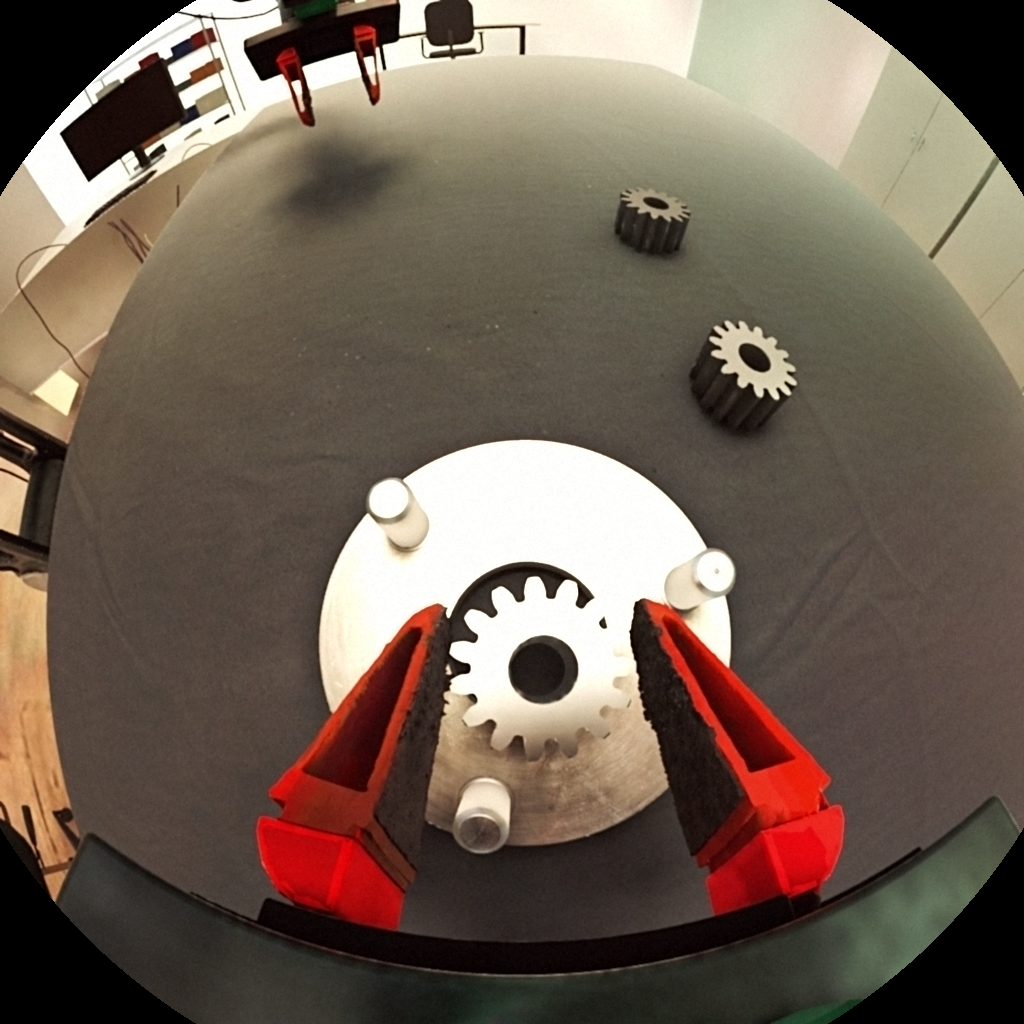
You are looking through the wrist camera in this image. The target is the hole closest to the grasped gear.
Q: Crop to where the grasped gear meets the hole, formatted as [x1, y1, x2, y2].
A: [330, 540, 690, 900]
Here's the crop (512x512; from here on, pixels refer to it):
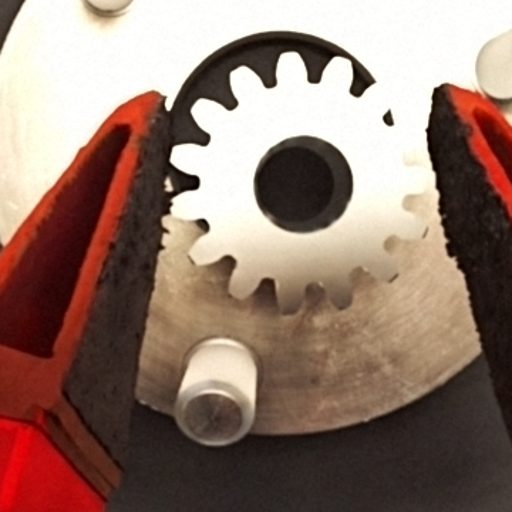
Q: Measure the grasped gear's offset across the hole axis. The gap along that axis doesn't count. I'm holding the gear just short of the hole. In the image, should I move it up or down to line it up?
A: up
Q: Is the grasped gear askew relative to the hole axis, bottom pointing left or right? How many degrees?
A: 0°
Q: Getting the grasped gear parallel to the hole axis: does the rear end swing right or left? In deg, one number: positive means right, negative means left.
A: 0
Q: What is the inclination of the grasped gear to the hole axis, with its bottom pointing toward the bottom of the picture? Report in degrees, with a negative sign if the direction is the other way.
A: +2
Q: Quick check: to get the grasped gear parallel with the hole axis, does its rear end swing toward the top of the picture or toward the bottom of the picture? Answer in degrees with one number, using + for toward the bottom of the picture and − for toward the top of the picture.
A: +2
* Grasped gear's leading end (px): (295, 184)
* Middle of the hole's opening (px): (281, 142)
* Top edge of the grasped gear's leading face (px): (294, 79)
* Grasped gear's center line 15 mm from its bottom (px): (299, 184)
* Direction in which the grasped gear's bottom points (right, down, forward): [0.01, 0.37, 0.93]
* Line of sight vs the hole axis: 3°
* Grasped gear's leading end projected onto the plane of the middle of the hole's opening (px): (292, 182)
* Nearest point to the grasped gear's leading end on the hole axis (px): (283, 140)
